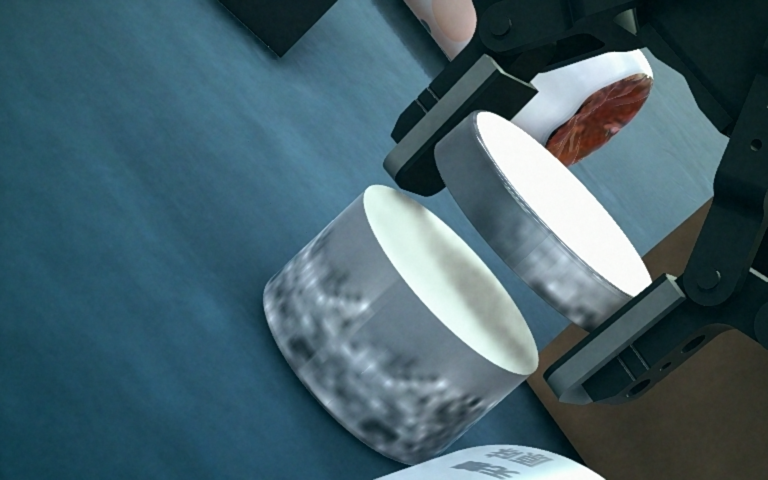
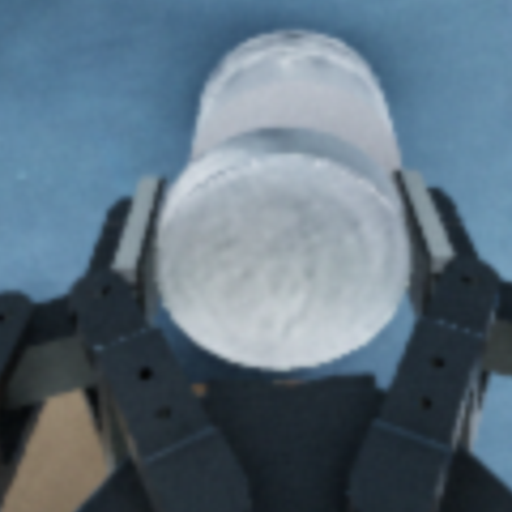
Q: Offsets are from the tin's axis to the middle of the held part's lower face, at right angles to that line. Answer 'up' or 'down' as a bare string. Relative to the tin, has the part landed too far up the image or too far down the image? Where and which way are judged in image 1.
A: down
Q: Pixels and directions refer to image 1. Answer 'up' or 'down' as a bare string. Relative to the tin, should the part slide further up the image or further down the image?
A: up
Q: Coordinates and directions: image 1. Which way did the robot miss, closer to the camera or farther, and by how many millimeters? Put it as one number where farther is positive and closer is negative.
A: +2.1 mm
